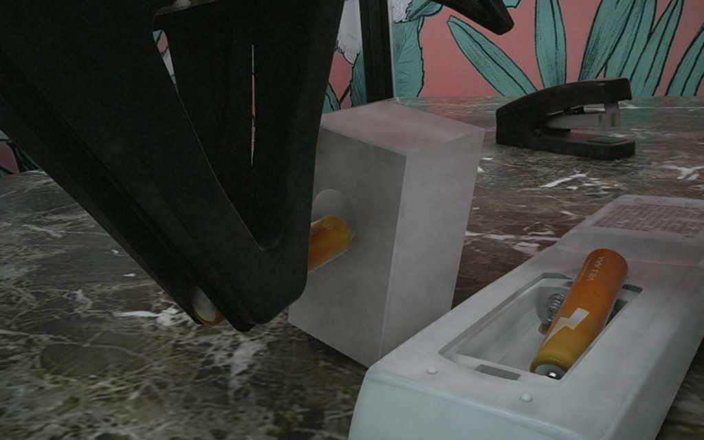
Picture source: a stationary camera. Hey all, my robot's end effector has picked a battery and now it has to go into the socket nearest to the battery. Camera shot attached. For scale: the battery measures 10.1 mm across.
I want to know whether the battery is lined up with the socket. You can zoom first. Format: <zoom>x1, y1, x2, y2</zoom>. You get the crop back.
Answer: <zoom>260, 170, 420, 330</zoom>
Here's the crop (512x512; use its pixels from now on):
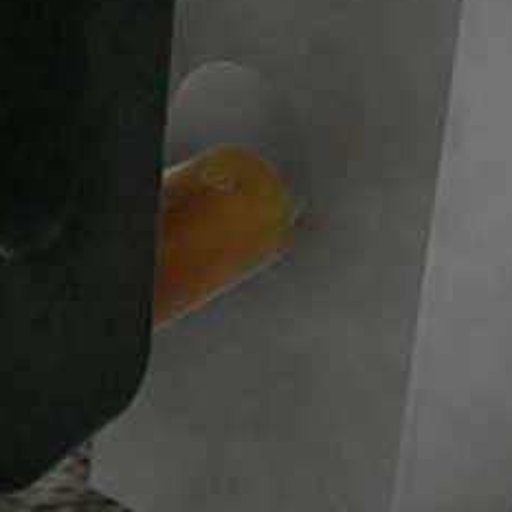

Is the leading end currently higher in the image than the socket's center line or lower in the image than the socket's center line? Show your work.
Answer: Leading end at x=253, y=199, socket at x=237, y=151
Gap along the axis ≈ 1.9 mm
Pushed straight in, it lands at x=269, y=193
Its miss has a component of 50.6 px toward the bottom of the picture
Scale that way ≈ 12.64 px/mm
Offset = 50.6 / 12.64 = 4.0 mm
=> lower

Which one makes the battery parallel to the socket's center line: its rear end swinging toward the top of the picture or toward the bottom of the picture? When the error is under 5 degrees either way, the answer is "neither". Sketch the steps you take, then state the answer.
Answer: Leading end at x=253, y=199
10 mm back along its center line: x=169, y=244
If it were straight, that would be at x=168, y=237
The difference has a component of 7.2 px toward the bottom of the picture
At about 13.41 px/mm, that's 7.2 / 13.41 = 0.5 mm
Its rear end leans asin(0.5 / 10) = 3° that way, so its leading end points toward the top of the picture
=> neither

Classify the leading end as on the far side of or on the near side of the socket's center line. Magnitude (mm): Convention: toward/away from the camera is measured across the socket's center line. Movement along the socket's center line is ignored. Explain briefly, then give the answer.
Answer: Leading end at x=253, y=199, socket at x=237, y=151
Gap along the axis ≈ 1.9 mm
Pushed straight in, it lands at x=269, y=193
Its miss has a component of 13.2 px to the near side
Scale that way ≈ 9.14 px/mm
Offset = 13.2 / 9.14 = 1.4 mm
=> near side, 1.4 mm
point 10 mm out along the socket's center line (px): x=152, y=186
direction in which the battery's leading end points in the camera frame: [0.61, -0.32, 0.72]
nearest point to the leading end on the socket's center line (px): x=221, y=158
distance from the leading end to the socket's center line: 4.3 mm
